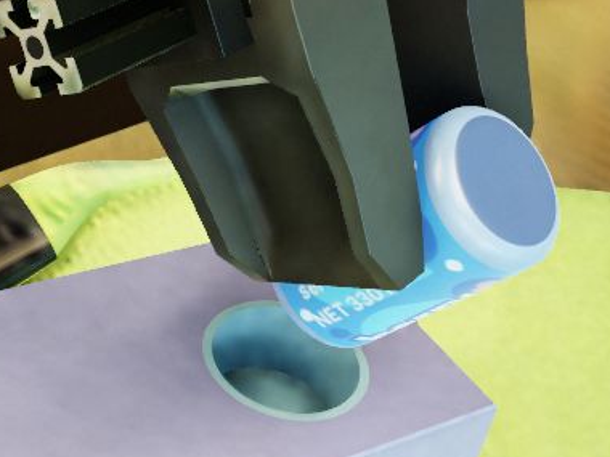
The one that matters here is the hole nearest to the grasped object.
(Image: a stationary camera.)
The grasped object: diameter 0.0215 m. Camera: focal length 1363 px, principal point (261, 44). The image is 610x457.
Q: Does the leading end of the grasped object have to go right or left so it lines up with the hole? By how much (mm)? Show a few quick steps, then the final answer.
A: Leading end at (320, 278), hole at (286, 357)
Gap along the axis ≈ 16.0 mm
Pushed straight in, it lands at (295, 363)
Its miss has a component of 10.3 px right
Scale that way ≈ 6.86 px/mm
Offset = 10.3 / 6.86 = 1.5 mm
Answer: left, 1.5 mm
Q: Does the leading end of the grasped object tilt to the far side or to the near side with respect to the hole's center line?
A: far side
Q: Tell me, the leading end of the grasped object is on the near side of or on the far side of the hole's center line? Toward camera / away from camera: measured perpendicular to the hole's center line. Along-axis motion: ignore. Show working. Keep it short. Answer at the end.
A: Leading end at (320, 278), hole at (286, 357)
Gap along the axis ≈ 16.0 mm
Pushed straight in, it lands at (295, 363)
Its miss has a component of 2.9 px to the near side
Scale that way ≈ 4.53 px/mm
Offset = 2.9 / 4.53 = 0.6 mm
Answer: near side
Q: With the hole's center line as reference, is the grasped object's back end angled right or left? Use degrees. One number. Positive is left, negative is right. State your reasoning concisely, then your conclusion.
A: Leading end at (320, 278)
30 mm back along its center line: (465, 199)
If it were straight, that would be at (372, 99)
The difference has a component of 115.8 px right
At about 7.88 px/mm, that's 115.8 / 7.88 = 14.7 mm
Its back end leans asin(14.7 / 30) = 29° that way, so its leading end points left
Answer: -29
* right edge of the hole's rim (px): (359, 380)
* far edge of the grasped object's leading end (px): (344, 228)
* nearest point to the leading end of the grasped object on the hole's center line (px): (310, 272)
